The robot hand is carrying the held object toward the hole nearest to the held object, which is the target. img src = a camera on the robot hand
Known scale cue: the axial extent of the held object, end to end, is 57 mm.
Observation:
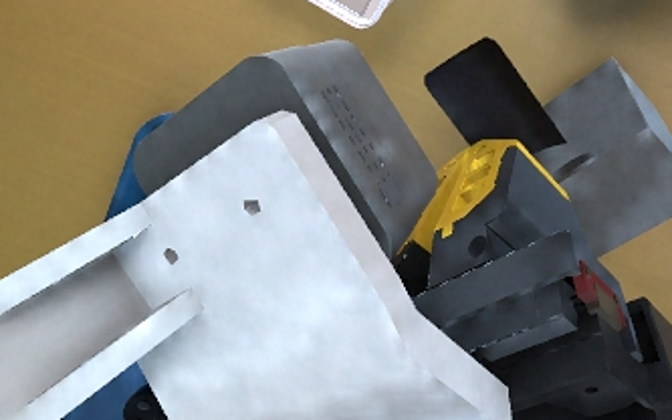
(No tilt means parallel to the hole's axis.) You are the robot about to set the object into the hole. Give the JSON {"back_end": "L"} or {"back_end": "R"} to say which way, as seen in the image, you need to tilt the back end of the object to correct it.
{"back_end": "L"}
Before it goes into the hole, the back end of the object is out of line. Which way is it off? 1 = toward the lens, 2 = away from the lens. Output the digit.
1
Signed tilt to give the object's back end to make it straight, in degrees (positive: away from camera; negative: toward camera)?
+2°
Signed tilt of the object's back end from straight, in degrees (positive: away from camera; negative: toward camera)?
-2°
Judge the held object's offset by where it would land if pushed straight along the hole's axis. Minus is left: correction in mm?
8.6 mm
